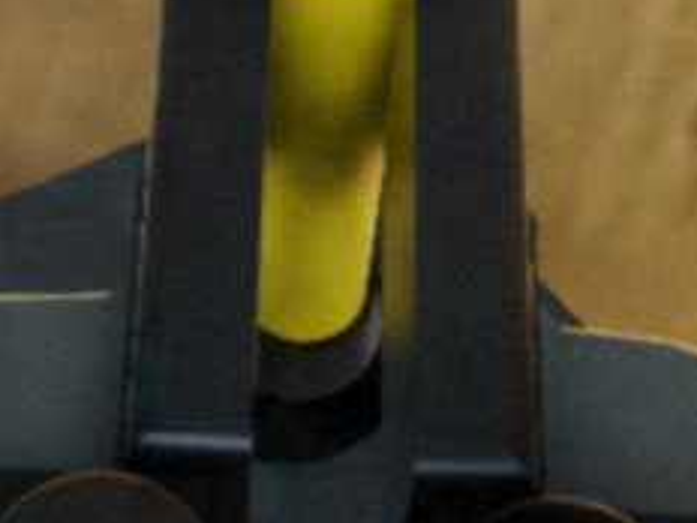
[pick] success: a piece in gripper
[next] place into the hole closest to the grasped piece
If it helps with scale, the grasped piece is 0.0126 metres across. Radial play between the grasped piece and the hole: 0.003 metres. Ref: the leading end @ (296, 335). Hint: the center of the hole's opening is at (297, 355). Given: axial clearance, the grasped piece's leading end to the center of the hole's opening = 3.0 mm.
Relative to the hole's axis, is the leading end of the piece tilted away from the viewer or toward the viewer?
away
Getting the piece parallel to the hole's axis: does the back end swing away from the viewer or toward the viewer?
away
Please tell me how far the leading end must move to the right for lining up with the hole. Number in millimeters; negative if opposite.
0
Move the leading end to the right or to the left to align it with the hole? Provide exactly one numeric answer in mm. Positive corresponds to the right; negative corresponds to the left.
0
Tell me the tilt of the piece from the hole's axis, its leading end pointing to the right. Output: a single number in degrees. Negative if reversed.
-11.1
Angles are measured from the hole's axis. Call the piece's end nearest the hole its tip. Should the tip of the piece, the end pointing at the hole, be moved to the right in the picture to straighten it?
Yes
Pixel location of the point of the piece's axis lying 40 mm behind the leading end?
(326, 60)
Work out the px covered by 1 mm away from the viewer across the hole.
10.9
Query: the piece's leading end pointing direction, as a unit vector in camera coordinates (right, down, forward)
[-0.03, 0.60, 0.80]
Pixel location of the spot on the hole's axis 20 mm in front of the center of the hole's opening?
(247, 215)
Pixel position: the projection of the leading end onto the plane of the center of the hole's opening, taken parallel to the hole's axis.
(303, 354)
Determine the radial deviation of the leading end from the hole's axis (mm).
0 mm
